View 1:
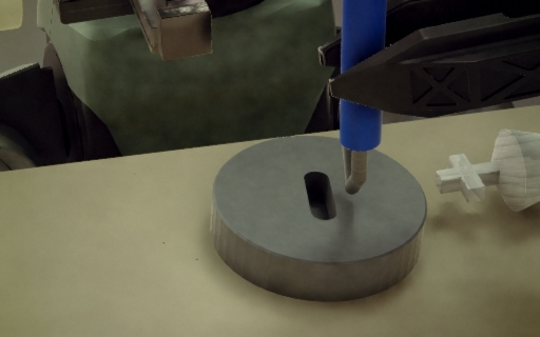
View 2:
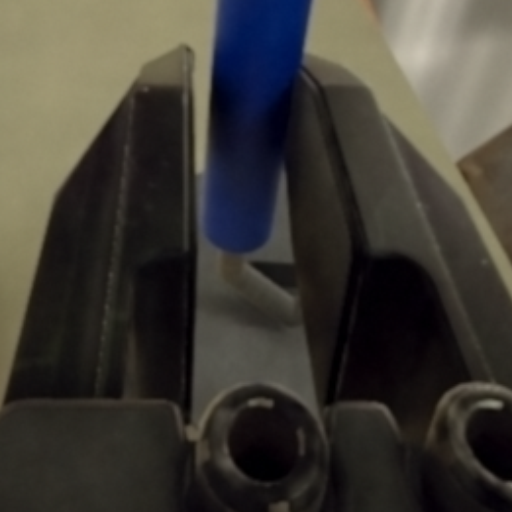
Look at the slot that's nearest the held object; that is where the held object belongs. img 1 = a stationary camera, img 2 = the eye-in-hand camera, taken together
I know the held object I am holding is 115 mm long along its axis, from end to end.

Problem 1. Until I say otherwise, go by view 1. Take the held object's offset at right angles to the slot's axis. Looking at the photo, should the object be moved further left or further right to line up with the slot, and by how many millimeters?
Further left, 10.3 mm
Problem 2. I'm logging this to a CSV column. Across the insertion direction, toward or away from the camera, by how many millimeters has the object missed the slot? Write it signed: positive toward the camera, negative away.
1.0
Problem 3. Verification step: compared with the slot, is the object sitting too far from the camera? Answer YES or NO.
NO
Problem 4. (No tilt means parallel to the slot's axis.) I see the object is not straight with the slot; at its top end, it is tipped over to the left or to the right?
It is tipped to the left.
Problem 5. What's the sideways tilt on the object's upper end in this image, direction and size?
Left, 5°
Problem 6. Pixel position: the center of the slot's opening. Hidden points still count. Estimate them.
(320, 195)
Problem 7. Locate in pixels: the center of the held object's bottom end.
(351, 193)
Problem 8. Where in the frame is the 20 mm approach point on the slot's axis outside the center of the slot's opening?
(325, 145)
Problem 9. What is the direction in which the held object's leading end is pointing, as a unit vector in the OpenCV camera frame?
[0.01, 0.82, 0.57]
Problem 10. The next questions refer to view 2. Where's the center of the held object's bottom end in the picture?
(290, 320)
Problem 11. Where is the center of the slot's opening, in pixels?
(300, 282)
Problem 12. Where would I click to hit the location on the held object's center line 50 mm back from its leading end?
(329, 144)
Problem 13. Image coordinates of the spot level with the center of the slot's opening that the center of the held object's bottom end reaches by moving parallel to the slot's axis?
(288, 328)
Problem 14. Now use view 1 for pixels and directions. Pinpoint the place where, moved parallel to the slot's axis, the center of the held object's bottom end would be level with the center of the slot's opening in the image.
(350, 200)
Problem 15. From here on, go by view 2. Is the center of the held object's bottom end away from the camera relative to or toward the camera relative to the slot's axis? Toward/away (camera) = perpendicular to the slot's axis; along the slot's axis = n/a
toward
